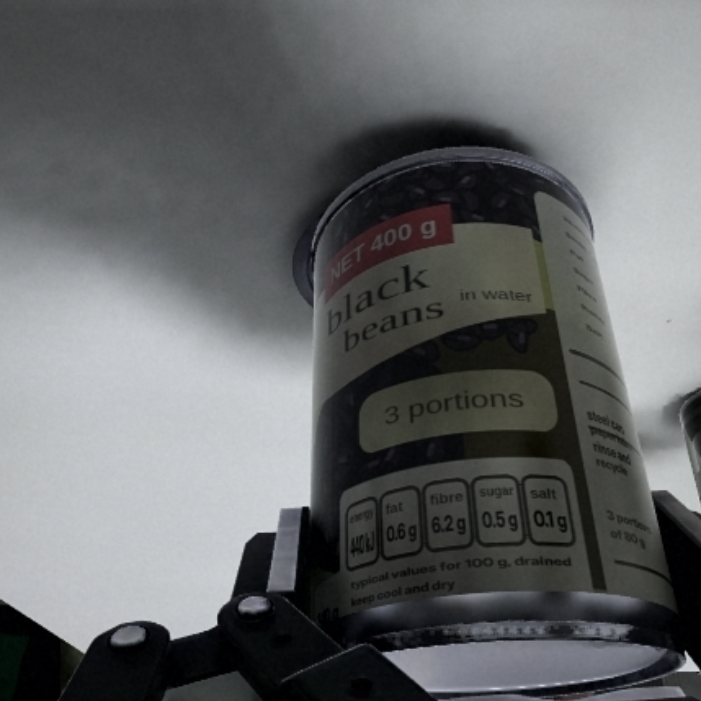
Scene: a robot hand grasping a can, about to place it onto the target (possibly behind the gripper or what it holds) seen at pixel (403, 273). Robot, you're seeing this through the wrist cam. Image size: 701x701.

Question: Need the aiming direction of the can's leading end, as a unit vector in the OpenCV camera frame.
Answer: [-0.02, -0.88, 0.48]

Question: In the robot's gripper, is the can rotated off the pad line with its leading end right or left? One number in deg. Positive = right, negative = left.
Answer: 2

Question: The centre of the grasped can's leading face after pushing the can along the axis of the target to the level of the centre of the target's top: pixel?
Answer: [446, 225]

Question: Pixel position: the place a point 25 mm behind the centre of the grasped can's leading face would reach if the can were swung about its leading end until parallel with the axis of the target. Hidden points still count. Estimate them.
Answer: [456, 334]

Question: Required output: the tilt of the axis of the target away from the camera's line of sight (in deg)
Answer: 50

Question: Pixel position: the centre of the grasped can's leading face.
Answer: [449, 258]

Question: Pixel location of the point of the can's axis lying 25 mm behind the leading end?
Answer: [457, 333]

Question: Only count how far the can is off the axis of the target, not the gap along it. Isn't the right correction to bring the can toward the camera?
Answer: No

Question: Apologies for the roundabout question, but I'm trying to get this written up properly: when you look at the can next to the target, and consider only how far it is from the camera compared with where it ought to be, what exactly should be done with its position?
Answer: Move it farther from the camera

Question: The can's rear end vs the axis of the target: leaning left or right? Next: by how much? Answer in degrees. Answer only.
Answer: 0 degrees
